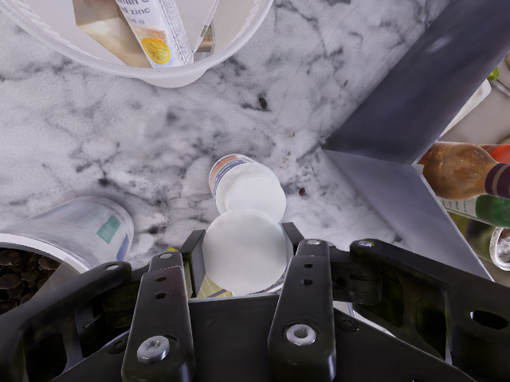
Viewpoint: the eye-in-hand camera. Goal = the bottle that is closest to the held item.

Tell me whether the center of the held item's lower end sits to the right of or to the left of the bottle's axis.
Left
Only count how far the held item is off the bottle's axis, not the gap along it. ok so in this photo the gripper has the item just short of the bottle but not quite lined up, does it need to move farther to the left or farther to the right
farther to the right
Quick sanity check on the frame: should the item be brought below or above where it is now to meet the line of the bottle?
Above
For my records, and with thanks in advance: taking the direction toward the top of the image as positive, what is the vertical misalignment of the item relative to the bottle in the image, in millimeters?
-13.5 mm
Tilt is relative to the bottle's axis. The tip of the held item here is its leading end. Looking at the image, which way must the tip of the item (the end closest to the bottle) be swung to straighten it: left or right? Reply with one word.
left
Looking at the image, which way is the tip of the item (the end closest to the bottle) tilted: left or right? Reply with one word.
right
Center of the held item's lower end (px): (245, 246)
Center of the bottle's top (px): (258, 206)
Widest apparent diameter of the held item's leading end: 82 px
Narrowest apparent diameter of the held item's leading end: 75 px
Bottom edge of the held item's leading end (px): (245, 282)
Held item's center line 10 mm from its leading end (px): (244, 255)
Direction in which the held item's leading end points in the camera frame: [-0.02, -0.25, 0.97]
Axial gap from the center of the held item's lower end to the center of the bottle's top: 29.4 mm
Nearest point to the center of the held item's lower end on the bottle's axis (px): (271, 221)
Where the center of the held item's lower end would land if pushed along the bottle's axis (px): (235, 226)
